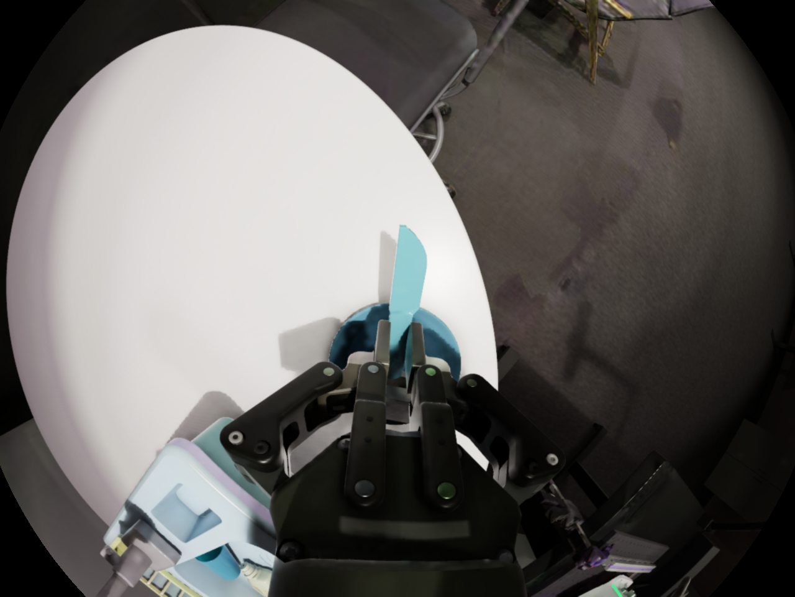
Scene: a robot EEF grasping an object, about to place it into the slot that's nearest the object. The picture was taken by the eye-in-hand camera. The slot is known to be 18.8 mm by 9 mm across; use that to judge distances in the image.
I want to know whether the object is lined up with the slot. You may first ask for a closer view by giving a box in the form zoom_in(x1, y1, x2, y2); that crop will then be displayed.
zoom_in(340, 300, 440, 400)
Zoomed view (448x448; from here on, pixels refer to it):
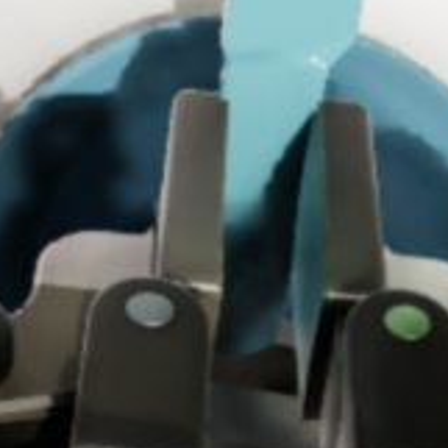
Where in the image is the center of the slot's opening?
(244, 362)
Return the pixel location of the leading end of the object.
(232, 349)
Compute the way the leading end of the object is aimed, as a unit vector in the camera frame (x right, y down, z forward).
[-0.11, 0.82, 0.55]
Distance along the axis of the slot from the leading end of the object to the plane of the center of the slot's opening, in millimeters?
2.9 mm
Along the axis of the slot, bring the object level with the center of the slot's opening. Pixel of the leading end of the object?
(230, 360)
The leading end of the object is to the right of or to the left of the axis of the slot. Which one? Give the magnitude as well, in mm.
2.2 mm left
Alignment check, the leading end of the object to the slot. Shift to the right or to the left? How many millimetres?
2.2 mm right
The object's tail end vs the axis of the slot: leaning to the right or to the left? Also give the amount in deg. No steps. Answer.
1° left
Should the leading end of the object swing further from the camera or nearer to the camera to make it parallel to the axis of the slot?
further
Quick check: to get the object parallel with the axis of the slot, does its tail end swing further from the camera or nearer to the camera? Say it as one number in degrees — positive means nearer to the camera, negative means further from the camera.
6
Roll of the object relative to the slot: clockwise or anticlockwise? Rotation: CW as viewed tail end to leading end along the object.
anticlockwise
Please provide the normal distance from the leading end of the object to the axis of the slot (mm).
2.2
